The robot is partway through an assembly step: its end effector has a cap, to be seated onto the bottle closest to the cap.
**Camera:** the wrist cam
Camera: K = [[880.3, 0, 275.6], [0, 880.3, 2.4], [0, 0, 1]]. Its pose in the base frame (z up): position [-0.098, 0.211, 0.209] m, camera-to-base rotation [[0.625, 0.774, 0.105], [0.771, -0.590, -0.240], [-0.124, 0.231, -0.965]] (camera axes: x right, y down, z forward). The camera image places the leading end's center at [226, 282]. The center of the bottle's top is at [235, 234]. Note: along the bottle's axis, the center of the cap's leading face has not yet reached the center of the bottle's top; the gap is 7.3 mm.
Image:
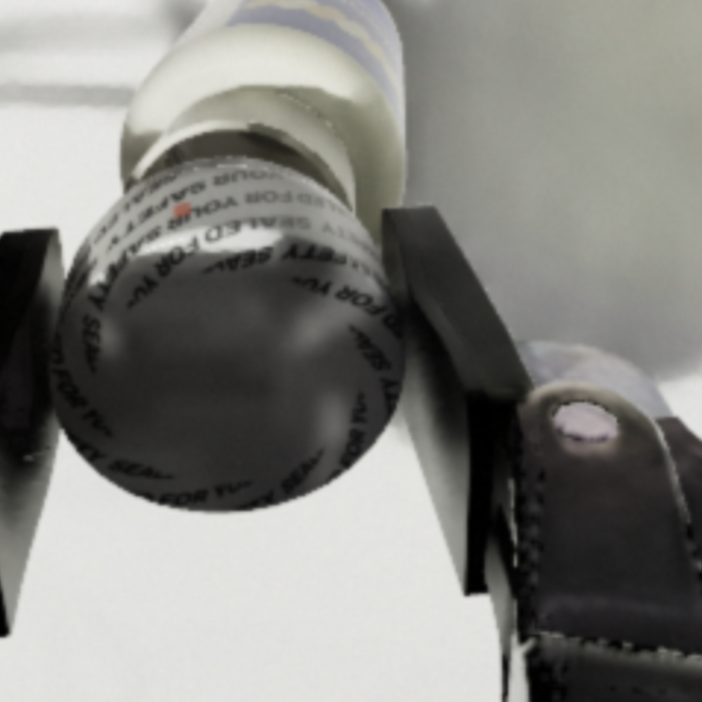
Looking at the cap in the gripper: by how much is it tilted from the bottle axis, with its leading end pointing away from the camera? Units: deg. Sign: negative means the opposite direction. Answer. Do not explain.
-3
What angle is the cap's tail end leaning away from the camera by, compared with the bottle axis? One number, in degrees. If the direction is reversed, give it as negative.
+3
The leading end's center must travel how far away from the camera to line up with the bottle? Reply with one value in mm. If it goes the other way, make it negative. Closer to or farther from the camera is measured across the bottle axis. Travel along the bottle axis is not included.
-2.8
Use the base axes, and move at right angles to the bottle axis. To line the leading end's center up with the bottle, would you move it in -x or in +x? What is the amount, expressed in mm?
-x, 2.3 mm
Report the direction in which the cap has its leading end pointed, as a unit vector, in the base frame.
[-0.21, -0.08, -0.97]
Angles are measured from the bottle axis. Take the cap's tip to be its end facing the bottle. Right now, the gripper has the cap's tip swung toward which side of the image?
Left
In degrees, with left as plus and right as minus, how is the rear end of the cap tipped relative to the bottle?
-13°
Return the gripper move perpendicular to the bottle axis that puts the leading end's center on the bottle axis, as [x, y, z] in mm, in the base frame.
[-2.3, 1.8, 0.0]
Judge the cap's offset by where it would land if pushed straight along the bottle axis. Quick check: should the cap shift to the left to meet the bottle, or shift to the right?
It should shift to the left.
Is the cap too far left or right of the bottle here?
right
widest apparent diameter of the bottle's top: 242 px
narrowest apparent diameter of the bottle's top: 213 px
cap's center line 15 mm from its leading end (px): [228, 366]
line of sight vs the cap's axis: 37°
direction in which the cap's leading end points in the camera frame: [-0.07, -0.34, 0.94]
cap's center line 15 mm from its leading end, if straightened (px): [202, 354]
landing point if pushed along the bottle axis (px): [236, 253]
